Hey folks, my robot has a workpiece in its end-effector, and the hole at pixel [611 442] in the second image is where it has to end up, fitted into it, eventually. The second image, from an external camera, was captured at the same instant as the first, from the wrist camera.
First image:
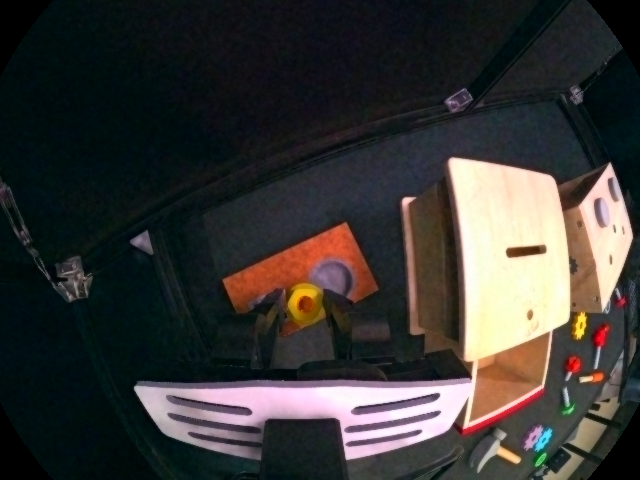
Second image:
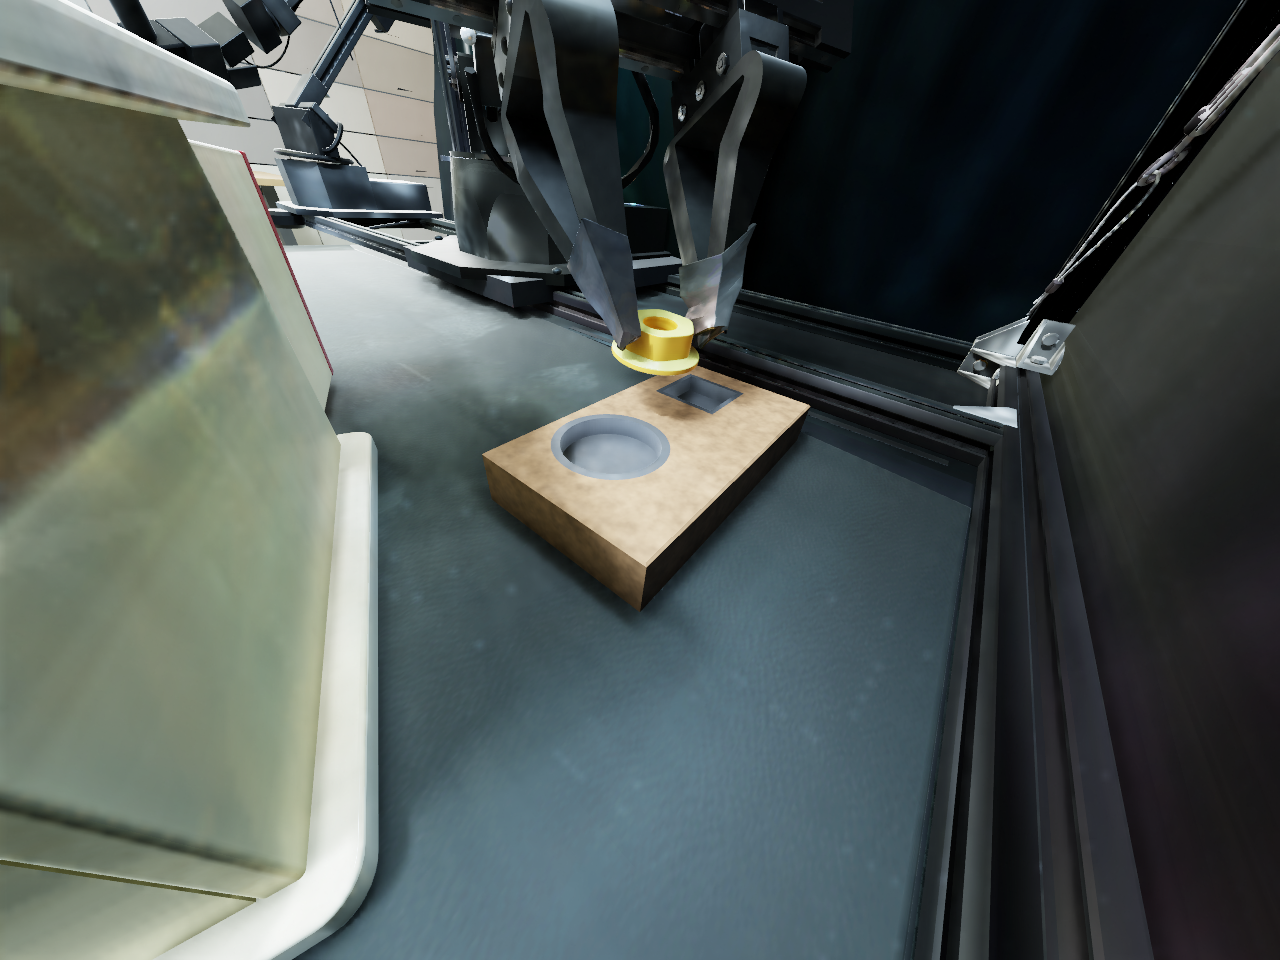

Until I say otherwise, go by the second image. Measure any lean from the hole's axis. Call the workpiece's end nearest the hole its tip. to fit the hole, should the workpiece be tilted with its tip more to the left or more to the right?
right

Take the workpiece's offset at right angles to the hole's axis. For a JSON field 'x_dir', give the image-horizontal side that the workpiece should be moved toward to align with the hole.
left

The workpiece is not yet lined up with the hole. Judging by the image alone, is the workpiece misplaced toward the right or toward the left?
Toward the right

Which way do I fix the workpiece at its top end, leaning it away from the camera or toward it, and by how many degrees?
Away from the camera, 5°

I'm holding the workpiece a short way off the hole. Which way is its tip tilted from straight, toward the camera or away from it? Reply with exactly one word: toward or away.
away

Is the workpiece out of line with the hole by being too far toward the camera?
No
